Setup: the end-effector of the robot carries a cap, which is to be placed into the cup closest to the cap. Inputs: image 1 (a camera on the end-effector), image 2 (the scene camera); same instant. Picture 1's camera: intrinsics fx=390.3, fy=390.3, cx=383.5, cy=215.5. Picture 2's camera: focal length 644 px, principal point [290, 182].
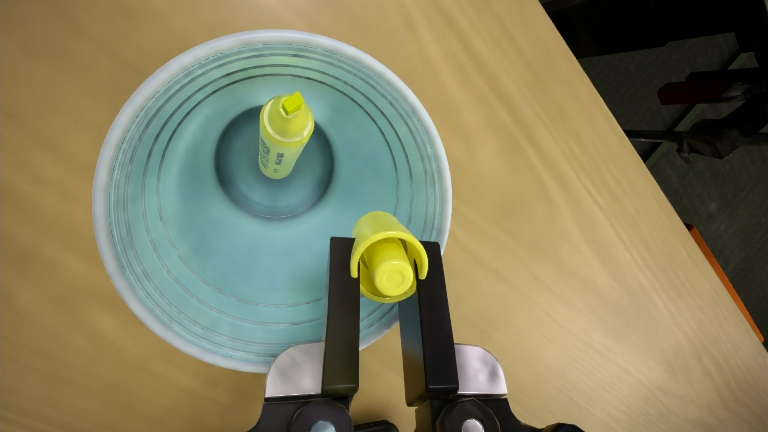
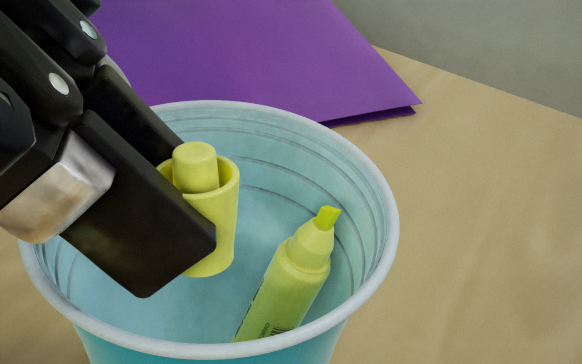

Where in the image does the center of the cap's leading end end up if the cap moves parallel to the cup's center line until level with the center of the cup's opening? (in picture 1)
[375, 233]
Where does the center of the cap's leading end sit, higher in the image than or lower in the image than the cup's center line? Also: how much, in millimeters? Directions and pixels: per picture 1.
5.6 mm lower
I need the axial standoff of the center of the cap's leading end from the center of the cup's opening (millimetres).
2.4
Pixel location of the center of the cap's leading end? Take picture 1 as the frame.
[377, 235]
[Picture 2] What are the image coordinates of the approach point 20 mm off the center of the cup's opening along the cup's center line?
[215, 135]
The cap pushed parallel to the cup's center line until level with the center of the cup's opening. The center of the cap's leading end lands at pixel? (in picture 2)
[201, 263]
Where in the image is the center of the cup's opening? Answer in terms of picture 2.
[215, 197]
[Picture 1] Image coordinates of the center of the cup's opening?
[295, 221]
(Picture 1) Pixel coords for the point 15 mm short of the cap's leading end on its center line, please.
[385, 256]
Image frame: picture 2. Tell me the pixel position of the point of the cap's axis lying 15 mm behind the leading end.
[197, 202]
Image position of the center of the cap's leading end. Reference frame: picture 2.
[201, 256]
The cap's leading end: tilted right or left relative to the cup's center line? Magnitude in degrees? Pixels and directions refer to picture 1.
8.8 degrees right
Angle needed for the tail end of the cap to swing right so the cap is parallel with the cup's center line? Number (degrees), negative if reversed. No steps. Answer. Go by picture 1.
+8.8
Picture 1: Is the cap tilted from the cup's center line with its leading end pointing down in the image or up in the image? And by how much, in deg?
1.8 degrees up
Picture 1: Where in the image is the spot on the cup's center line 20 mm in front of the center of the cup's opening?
[302, 245]
